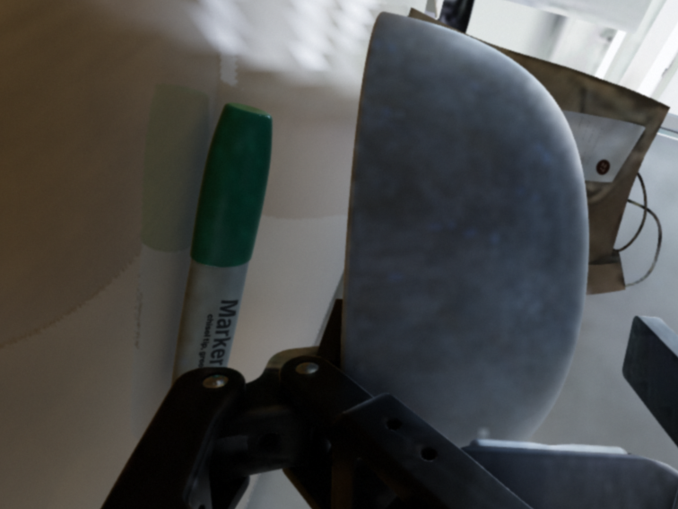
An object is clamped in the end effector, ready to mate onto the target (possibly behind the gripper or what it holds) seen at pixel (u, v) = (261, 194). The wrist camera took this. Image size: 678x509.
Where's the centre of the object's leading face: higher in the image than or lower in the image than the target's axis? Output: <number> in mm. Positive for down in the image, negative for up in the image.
9.3

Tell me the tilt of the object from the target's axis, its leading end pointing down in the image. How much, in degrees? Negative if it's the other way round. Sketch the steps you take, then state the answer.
Leading end at (371, 254)
50 mm back along its center line: (496, 263)
If it were straight, that would be at (491, 290)
The difference has a component of 27.9 px up in the image
At about 2.5 px/mm, that's 27.9 / 2.5 = 11.2 mm
Its tail end leans asin(11.2 / 50) = 13° that way, so its leading end points down in the image
So: 13

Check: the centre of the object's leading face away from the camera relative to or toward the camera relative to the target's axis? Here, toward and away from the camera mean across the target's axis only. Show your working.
Leading end at (371, 254), target at (261, 194)
Gap along the axis ≈ 40.2 mm
Pushed straight on, it lands at (275, 225)
Its miss has a component of 22.6 px away from the camera
Scale that way ≈ 0.81 px/mm
Offset = 22.6 / 0.81 = 27.9 mm
So: Away

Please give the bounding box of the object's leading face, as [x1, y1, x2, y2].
[336, 11, 388, 498]

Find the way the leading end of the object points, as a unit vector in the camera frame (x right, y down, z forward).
[-1.00, -0.07, 0.00]

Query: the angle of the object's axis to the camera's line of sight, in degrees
86°

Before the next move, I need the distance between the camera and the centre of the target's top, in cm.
17.4 cm
